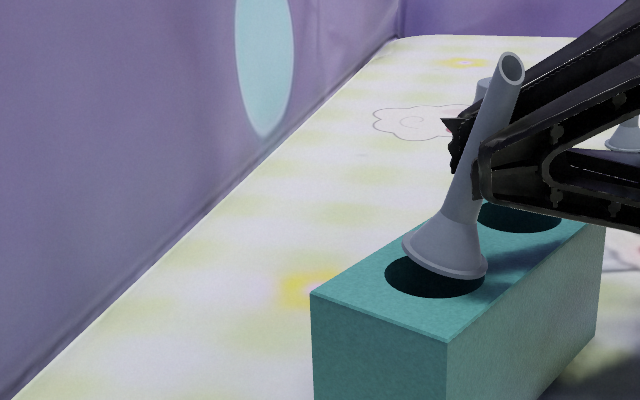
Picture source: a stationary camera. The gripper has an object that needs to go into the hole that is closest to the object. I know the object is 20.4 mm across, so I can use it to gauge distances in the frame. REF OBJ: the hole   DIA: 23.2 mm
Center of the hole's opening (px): (434,274)
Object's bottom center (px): (443,255)
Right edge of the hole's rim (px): (484,276)
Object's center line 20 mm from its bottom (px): (472,177)
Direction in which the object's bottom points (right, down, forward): [-0.25, 0.89, 0.39]
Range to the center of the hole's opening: 19.6 cm
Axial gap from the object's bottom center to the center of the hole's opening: 5.3 mm
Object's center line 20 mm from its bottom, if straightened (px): (445,174)
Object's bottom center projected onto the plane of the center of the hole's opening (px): (443,276)

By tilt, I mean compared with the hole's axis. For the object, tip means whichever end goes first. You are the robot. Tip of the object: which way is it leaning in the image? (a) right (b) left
b

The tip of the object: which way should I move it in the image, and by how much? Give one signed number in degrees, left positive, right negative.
-17°
